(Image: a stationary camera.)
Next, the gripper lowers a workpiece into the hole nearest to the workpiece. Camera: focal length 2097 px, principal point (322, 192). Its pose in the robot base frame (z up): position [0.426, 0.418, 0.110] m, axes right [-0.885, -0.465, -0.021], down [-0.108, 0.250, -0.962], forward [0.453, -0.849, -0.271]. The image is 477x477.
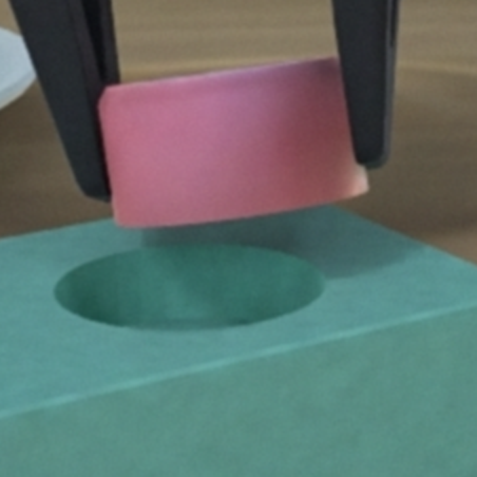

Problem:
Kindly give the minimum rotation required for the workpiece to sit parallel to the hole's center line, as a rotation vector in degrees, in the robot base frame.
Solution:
[-7, -11, 0]
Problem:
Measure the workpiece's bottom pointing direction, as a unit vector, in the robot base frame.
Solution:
[-0.19, 0.11, -0.98]
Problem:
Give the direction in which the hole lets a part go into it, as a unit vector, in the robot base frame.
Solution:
[0.00, 0.00, -1.00]
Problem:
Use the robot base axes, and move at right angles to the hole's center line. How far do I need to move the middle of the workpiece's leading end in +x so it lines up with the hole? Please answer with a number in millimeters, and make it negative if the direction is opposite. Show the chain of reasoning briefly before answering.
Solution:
Move right ≈ -6.8 mm, along [-0.86, -0.52, 0.00]
Move away from the camera ≈ -5.8 mm, along [0.52, -0.86, 0.00]
x: -6.8 × -0.86 + -5.8 × 0.52 = 2.8 mm
=> 2.8
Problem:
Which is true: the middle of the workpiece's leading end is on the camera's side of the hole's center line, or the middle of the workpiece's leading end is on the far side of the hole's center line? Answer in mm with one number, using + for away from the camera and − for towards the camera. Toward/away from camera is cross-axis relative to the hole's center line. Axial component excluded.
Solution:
5.8
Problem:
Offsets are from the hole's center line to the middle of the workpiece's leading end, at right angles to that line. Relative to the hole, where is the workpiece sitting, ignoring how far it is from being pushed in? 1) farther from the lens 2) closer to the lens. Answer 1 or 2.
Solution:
1
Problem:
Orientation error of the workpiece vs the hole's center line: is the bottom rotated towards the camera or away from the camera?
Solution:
Towards
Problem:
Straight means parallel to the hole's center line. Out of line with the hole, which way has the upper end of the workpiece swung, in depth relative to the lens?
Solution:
Away from the lens
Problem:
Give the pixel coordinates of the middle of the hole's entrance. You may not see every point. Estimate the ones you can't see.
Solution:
(190, 284)
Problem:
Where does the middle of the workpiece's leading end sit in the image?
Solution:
(242, 205)
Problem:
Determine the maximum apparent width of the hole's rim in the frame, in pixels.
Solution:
272 px
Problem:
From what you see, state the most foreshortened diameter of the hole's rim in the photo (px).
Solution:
86 px
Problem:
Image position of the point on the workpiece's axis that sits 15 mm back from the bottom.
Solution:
(225, 87)
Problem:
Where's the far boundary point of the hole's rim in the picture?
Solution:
(190, 244)
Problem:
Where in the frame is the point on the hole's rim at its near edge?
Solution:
(190, 330)
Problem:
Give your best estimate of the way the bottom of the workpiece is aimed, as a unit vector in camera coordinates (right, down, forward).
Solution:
[0.14, 0.99, 0.08]
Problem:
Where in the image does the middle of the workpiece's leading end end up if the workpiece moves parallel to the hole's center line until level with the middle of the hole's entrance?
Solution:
(244, 268)
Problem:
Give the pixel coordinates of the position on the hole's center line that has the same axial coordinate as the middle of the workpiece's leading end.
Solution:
(187, 221)
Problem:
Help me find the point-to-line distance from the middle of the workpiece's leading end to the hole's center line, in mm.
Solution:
9.0 mm
